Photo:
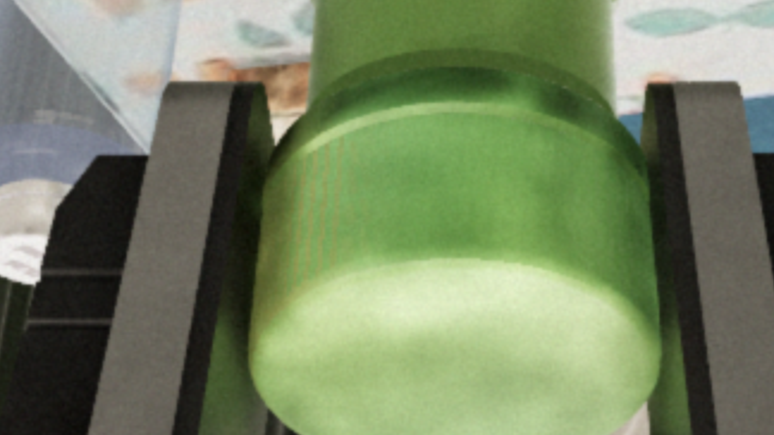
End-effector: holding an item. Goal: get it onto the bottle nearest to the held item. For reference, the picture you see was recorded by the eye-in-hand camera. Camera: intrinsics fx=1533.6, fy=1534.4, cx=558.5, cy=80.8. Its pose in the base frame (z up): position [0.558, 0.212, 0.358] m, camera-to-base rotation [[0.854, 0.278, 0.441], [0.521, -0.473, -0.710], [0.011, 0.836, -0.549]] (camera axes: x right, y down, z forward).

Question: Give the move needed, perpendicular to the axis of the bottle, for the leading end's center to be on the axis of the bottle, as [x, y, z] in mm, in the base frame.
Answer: [0.0, 0.3, 0.0]
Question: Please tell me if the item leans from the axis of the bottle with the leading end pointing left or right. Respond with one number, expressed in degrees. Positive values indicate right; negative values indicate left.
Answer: -1
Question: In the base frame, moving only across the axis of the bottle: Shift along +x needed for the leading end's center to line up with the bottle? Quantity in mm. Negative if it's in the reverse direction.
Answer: 0.0
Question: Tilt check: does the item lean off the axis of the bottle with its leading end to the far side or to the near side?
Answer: far side
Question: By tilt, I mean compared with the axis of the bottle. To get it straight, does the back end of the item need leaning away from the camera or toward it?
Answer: Away from the camera
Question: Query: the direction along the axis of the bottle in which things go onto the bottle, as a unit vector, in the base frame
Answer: [0.00, 0.00, -1.00]
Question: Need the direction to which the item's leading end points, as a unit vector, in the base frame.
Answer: [0.06, -0.14, -0.99]
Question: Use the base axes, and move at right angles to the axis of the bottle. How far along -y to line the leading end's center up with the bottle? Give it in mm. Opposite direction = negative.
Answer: -0.3
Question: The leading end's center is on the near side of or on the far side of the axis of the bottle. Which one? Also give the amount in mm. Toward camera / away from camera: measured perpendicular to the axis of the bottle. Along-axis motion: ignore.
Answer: 0.3 mm to the far side
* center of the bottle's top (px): [462, 138]
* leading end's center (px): [459, 194]
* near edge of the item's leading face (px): [462, 64]
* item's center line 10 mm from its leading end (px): [457, 301]
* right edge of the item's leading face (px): [650, 197]
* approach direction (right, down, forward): [-0.01, -0.84, 0.55]
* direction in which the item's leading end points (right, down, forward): [-0.03, -0.74, 0.67]
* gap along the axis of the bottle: 5.1 mm
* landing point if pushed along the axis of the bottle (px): [461, 139]
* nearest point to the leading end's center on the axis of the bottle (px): [460, 193]
